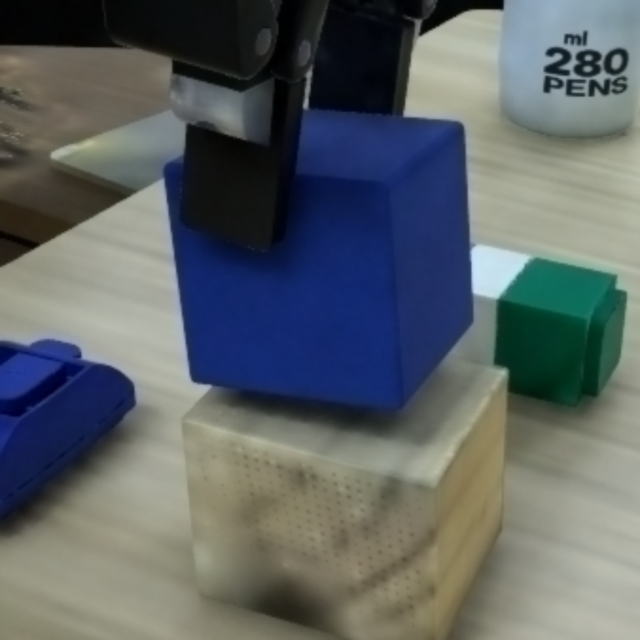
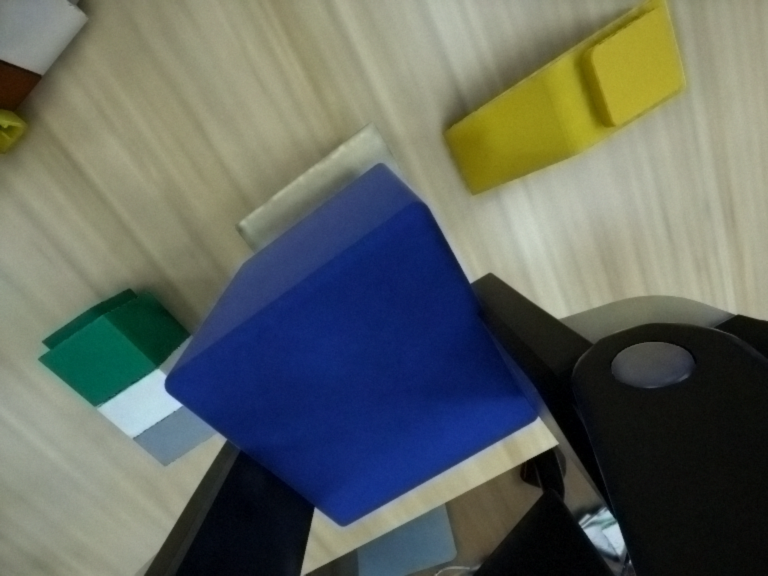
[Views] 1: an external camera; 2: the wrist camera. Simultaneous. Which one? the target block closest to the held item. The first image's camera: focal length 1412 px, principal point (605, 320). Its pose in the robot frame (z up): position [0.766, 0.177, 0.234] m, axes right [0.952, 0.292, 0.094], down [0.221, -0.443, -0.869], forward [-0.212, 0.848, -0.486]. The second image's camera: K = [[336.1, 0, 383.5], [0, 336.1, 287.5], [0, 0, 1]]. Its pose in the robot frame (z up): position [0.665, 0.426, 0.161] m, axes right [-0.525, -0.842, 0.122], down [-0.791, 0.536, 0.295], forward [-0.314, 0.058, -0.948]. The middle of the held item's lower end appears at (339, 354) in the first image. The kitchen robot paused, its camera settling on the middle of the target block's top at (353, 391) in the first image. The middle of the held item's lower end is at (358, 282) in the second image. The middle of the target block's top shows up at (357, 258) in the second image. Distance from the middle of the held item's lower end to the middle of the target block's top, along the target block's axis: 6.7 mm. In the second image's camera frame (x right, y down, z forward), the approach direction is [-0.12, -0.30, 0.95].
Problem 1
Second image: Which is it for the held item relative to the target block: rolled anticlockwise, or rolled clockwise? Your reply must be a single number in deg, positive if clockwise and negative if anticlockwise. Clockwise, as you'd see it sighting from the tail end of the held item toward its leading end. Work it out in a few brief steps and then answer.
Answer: Across its leading end, its midline runs from (293, 323) to (428, 239)
Matched to the target block, that would run from (293, 322) to (428, 240)
So it's rolled about 0°
Final answer: 0
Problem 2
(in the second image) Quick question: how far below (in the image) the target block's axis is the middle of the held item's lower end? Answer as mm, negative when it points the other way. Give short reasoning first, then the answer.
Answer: Leading end at (358, 282), target block at (357, 258)
Gap along the axis ≈ 6.7 mm
Pushed straight on, it lands at (357, 277)
Its miss has a component of 19.1 px toward the bottom of the picture
Scale that way ≈ 2.93 px/mm
Offset = 19.1 / 2.93 = 6.5 mm
Final answer: 6.5
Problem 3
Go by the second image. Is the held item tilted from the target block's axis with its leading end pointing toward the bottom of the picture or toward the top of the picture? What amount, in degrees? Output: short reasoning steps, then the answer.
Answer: Leading end at (358, 282)
50 mm back along its center line: (374, 395)
If it were straight, that would be at (373, 363)
The difference has a component of 34.2 px toward the bottom of the picture
At about 4.89 px/mm, that's 34.2 / 4.89 = 7.0 mm
Its tail end leans asin(7.0 / 50) = 8° that way, so its leading end points toward the top of the picture
Final answer: Up, 8 degrees
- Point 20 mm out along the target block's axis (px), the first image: (353, 317)
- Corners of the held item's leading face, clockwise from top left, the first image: (178, 385), (287, 302), (485, 325), (400, 416)
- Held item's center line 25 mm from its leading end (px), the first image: (330, 255)
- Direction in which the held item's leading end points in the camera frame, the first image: [0.00, 0.92, 0.40]
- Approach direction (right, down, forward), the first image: [-0.09, 0.87, 0.49]
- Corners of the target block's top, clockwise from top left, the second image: (224, 218), (374, 118), (471, 291), (344, 370)
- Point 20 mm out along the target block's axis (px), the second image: (361, 273)
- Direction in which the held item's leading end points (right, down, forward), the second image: [-0.13, -0.43, 0.90]
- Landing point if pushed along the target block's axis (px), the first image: (339, 378)
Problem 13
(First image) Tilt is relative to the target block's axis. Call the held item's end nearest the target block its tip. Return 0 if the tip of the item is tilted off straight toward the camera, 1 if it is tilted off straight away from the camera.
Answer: 0
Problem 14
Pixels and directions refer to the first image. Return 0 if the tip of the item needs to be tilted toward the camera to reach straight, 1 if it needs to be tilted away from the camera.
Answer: 1
